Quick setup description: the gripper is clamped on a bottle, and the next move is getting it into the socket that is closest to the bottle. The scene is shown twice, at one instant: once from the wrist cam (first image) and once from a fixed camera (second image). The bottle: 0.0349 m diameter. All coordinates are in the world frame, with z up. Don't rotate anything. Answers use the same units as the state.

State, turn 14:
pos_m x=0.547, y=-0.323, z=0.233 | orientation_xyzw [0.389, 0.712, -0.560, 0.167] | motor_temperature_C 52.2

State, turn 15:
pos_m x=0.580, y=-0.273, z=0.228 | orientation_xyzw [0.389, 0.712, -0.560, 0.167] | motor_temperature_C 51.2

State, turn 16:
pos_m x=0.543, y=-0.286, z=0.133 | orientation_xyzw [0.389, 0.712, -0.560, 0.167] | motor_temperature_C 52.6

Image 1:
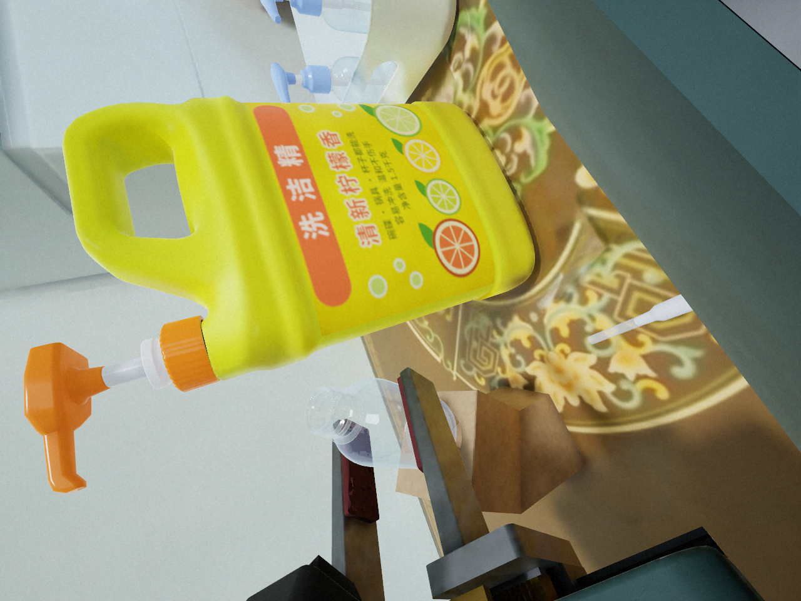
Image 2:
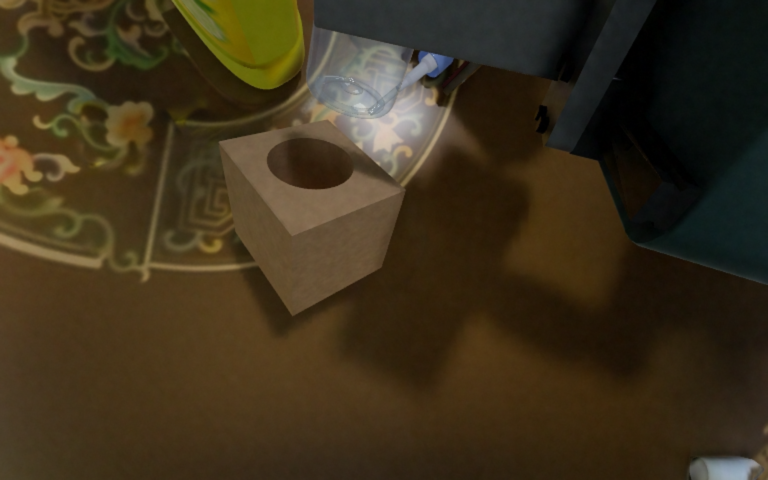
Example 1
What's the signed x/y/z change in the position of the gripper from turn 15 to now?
x=-0.037, y=-0.013, z=-0.095
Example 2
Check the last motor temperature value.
52.6 C
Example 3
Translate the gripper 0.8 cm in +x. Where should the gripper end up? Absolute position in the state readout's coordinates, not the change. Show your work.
Now at x=0.543, y=-0.286, z=0.133
Move by x=0.008, y=0.000, z=0.000
x: 0.543 + 0.008 = 0.551
y: -0.286 + 0.000 = -0.286
z: 0.133 + 0.000 = 0.133
Answer: x=0.551, y=-0.286, z=0.133
